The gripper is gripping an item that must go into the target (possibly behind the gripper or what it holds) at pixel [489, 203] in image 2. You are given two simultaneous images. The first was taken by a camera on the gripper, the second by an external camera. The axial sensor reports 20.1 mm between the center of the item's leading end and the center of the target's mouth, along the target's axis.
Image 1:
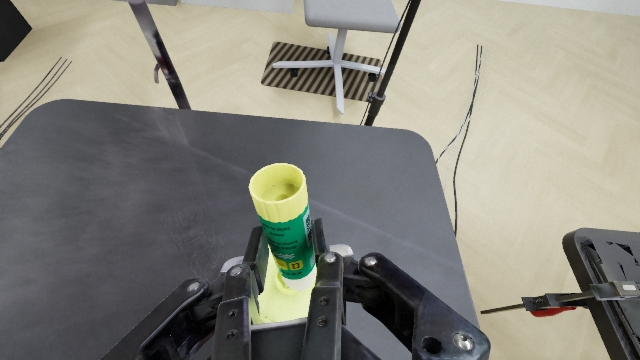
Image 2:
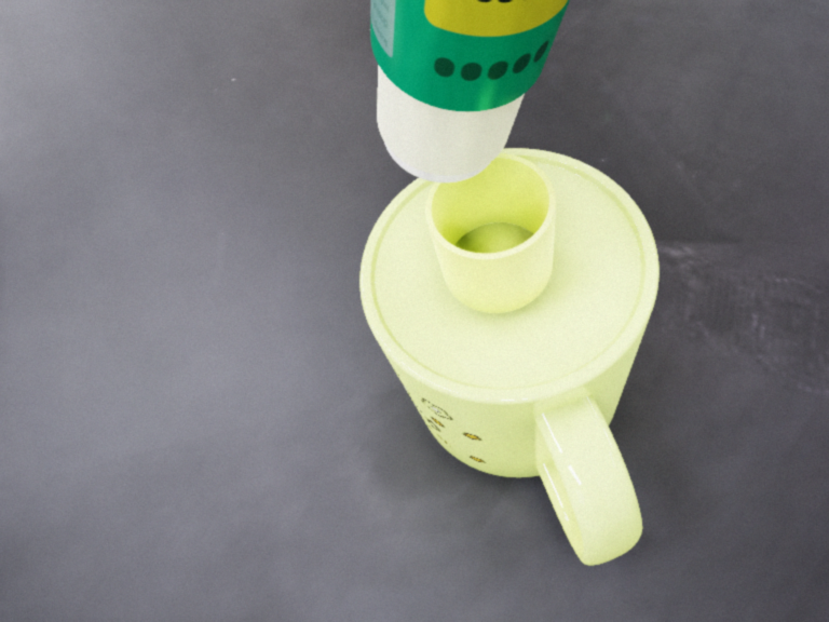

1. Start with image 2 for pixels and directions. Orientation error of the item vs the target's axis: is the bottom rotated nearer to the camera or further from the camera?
further
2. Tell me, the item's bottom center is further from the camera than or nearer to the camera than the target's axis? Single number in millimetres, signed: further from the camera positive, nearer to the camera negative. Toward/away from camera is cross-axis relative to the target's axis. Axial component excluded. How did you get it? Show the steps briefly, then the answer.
Image 2: bottom at (440, 133), target at (489, 203)
Image 1: bottom at (299, 275), target at (292, 271)
Let g be the gap along the axis, d the offset away from image 2's camera, and s the offset to the right in image 2
s ≈ -8.0 mm
In image 2 it looks 15.7 mm out along the axis: 0.61 g + 0.79 d + 0.04 s = 15.7
In image 1 it looks -2.4 mm out along the axis: 0.22 g - 0.93 d + 0.29 s = -2.4
Solving: g = 20.0 mm, d = 4.8 mm
=> 4.8
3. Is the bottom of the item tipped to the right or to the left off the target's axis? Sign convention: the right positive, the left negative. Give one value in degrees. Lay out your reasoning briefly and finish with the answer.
Bottom at (440, 133)
30 mm back along its center line: (463, 14)
If it were straight, that would be at (413, 1)
The difference has a component of 47.4 px to the right
At about 6.25 px/mm, that's 47.4 / 6.25 = 7.6 mm
Its tail end leans asin(7.6 / 30) = 15° that way, so its bottom points to the left
=> -15
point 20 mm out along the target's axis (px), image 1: (293, 266)
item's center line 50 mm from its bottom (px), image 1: (291, 242)
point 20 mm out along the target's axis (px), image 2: (482, 143)
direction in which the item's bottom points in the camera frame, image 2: [-0.08, 0.34, 0.94]
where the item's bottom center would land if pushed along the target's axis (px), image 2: (453, 193)
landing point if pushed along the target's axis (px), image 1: (298, 280)
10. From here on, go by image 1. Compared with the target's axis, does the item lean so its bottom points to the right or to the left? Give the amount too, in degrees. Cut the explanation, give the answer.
right, 10°
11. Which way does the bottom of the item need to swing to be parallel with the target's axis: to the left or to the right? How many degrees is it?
left, 10°
